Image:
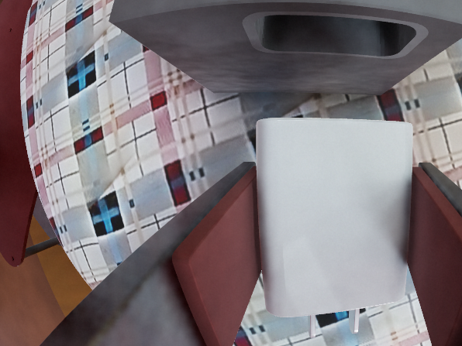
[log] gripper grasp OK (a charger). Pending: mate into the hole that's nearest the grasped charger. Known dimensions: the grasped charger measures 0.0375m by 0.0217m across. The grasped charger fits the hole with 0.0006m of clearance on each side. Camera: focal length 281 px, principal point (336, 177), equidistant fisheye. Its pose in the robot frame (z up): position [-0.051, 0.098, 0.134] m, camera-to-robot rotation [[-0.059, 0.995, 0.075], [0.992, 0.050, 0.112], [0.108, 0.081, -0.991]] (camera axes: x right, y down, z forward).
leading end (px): (332, 122)
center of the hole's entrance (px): (334, 37)
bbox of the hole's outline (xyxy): [250, 15, 424, 57]
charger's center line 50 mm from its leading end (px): (333, 304)
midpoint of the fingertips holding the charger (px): (336, 207)
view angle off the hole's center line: 66.1°
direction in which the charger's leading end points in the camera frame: [0.00, -1.00, -0.09]
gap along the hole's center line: 22.1 mm
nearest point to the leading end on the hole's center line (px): (332, 121)
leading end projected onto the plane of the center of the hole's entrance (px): (334, 41)
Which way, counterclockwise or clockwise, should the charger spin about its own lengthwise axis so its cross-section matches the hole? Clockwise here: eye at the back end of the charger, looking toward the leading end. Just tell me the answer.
counterclockwise
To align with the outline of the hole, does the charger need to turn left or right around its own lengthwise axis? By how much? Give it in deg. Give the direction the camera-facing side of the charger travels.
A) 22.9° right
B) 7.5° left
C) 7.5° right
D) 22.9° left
B
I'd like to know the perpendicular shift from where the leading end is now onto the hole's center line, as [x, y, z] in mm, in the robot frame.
[0.0, -0.3, 2.4]
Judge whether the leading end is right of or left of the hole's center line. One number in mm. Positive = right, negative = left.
0.0
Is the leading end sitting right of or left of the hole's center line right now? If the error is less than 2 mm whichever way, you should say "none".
none
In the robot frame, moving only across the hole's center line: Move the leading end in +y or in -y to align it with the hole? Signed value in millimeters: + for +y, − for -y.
-0.3
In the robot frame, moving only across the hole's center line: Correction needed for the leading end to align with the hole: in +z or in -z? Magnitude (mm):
+z, 2.4 mm
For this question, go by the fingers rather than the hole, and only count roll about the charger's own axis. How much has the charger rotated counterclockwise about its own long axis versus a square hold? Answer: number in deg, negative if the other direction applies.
-15.6
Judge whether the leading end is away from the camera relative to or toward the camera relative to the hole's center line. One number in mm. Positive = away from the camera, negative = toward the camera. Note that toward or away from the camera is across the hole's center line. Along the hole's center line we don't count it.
2.5
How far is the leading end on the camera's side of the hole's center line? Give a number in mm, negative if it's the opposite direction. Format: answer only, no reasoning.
-2.5
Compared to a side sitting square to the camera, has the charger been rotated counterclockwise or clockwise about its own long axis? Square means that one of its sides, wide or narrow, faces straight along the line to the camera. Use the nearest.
clockwise
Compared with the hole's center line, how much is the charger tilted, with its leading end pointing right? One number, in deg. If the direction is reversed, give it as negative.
-1.0
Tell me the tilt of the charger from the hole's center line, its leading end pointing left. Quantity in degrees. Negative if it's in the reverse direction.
1.0
